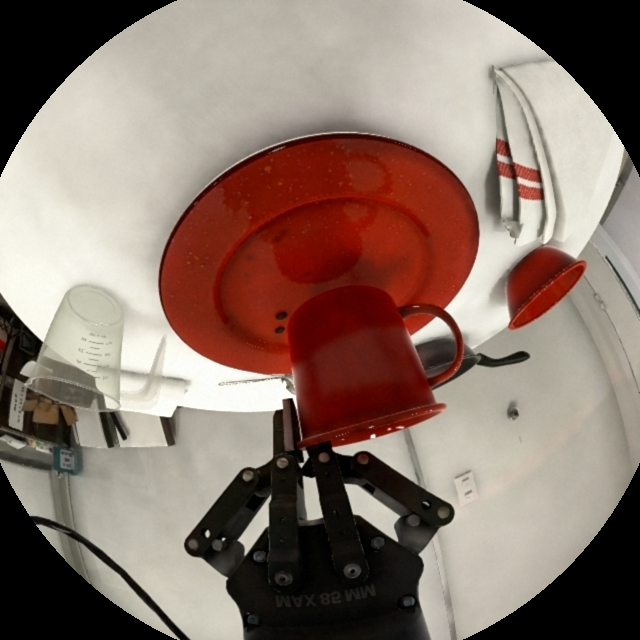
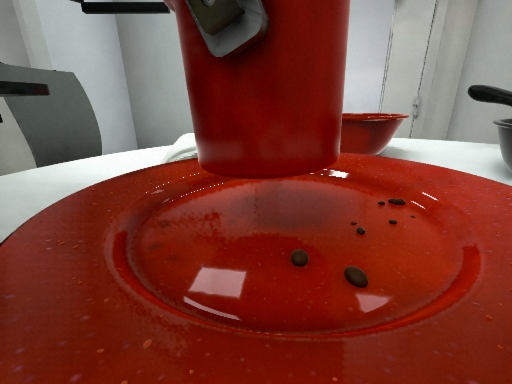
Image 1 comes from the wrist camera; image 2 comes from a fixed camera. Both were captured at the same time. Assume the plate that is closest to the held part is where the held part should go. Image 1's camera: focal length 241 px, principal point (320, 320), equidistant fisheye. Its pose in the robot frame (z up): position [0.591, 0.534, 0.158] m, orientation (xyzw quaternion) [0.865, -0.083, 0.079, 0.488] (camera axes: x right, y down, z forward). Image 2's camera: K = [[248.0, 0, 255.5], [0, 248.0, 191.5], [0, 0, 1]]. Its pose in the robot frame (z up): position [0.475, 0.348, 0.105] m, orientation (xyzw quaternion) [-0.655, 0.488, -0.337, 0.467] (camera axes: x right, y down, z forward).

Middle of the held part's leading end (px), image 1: (342, 321)
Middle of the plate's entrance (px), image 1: (336, 301)
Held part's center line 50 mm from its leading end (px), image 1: (360, 386)
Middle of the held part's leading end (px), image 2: (268, 159)
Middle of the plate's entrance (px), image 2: (269, 189)
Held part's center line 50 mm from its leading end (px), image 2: (263, 65)
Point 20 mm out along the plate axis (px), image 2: (269, 157)
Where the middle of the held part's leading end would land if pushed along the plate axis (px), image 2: (267, 190)
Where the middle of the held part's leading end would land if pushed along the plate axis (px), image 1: (335, 300)
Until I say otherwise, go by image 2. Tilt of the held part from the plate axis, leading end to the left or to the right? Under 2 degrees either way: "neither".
Right
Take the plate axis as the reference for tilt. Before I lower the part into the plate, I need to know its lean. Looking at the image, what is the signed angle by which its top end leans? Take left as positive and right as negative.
3°
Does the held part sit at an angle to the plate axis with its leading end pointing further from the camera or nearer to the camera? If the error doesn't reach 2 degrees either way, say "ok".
ok
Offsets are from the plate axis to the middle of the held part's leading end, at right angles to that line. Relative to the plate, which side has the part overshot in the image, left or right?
Left
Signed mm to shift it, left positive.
-1 mm
